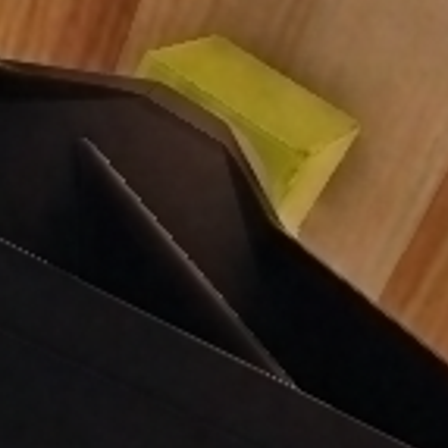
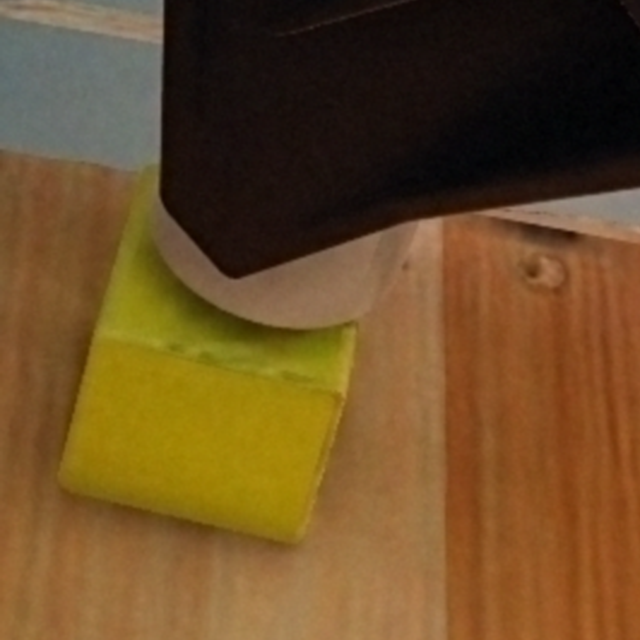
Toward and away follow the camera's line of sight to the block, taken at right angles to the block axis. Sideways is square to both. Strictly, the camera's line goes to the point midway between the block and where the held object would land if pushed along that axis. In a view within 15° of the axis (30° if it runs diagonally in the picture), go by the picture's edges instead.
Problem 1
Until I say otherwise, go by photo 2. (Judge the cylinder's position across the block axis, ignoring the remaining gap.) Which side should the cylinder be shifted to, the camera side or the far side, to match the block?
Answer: The camera side, 1 mm.
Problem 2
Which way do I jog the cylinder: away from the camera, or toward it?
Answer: toward
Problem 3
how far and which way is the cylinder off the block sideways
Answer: 2 mm right
